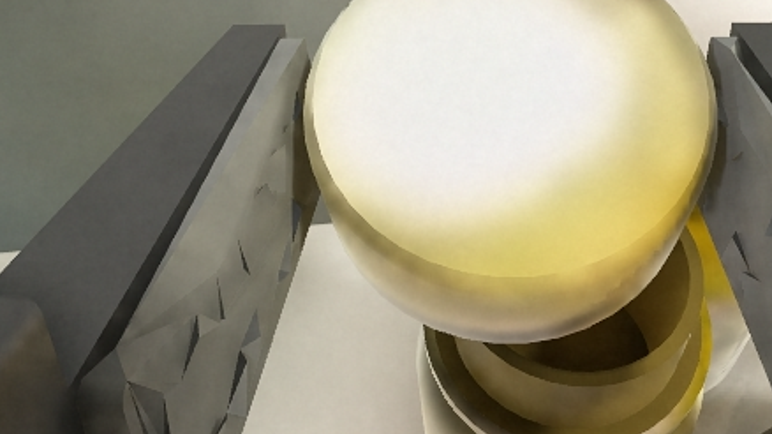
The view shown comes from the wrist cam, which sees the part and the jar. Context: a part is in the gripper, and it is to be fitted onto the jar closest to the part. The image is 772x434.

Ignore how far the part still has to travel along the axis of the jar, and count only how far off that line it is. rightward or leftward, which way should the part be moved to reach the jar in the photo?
rightward
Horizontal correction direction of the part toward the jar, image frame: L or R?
R
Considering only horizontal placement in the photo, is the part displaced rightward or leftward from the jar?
It's displaced leftward.
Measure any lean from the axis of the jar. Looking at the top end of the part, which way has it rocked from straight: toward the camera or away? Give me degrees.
Toward the camera, 12°
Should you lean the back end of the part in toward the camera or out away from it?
away
